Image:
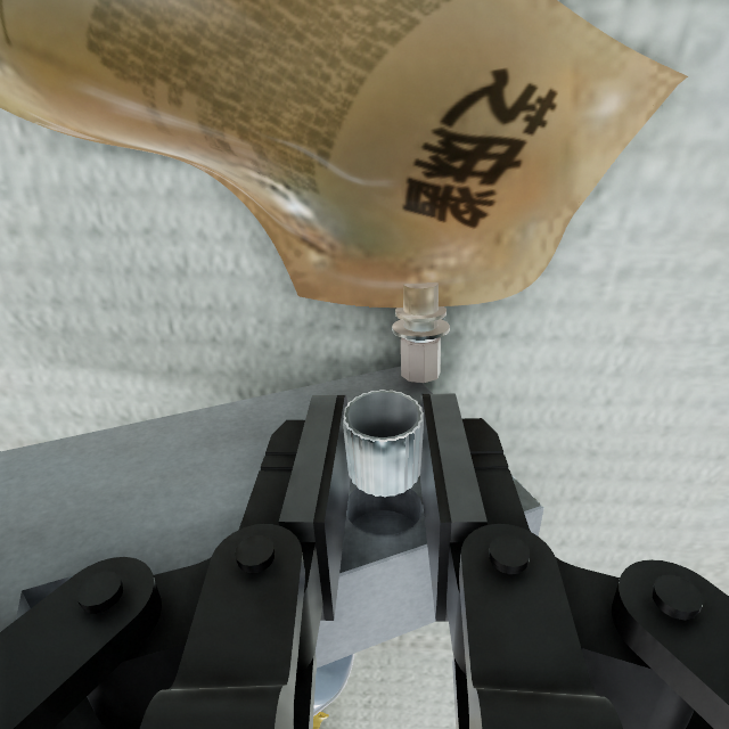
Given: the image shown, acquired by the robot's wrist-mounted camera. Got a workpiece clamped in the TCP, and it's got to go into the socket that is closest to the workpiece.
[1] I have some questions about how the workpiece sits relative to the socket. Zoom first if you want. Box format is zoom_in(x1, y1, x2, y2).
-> zoom_in(280, 380, 510, 610)
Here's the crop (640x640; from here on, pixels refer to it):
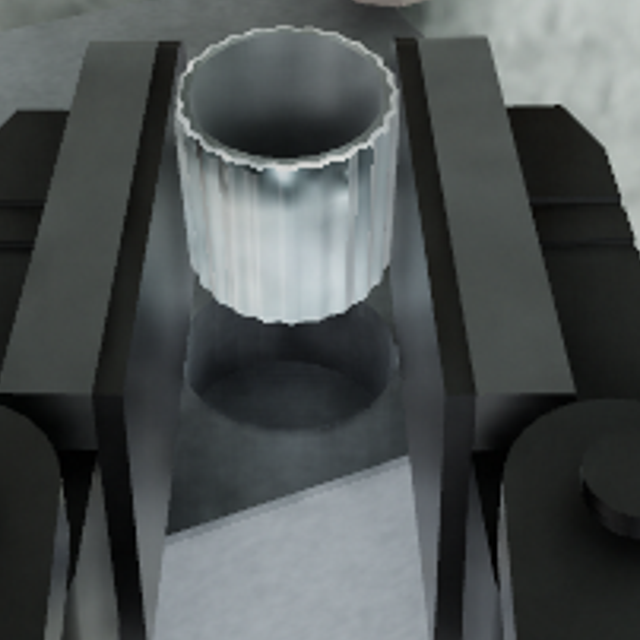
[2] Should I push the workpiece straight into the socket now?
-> Not yet. Tilt the workpiece's tail end 6° away from the viewer, pivoting on its leading end. Then push it straight in.
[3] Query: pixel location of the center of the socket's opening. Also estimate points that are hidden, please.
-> (287, 350)
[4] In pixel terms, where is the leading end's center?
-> (289, 252)
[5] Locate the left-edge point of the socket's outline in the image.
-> (180, 348)
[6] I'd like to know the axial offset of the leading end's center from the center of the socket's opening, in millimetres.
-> 10 mm
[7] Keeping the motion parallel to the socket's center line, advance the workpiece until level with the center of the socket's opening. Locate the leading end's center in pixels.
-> (289, 349)
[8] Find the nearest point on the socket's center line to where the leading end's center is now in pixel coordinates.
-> (288, 253)
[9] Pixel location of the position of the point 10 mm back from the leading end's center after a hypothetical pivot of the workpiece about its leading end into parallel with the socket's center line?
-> (290, 145)
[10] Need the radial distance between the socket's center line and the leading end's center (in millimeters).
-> 0 mm
